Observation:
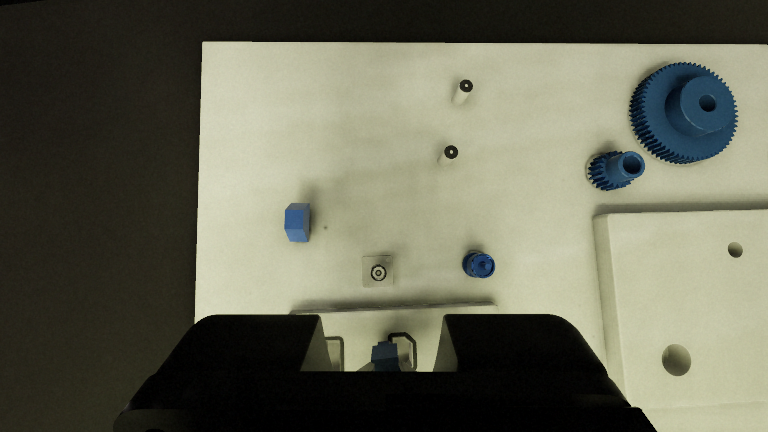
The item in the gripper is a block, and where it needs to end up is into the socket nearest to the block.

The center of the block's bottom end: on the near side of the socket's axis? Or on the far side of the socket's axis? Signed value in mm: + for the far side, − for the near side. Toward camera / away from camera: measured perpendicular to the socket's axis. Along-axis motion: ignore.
-3.0
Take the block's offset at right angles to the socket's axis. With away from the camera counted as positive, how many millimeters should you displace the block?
3.0 mm
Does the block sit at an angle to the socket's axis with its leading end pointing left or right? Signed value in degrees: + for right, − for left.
5
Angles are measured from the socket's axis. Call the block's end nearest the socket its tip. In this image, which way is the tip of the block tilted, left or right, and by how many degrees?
Right, 5 degrees
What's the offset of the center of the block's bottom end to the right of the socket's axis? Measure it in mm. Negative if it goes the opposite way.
-8.0
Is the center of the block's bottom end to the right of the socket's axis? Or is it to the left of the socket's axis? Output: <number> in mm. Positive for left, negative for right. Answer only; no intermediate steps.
8.0
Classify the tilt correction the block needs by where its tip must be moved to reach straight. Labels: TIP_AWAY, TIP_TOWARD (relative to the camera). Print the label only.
TIP_AWAY
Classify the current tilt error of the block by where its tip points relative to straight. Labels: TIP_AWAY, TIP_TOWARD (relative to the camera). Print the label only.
TIP_TOWARD
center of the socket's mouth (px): [402, 355]
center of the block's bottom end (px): [387, 356]
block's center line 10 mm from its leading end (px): [387, 365]
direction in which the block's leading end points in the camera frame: [0.01, 0.01, 1.00]
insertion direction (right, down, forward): [-0.06, 0.11, 0.99]
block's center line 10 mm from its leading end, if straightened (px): [388, 363]
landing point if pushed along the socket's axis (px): [386, 354]
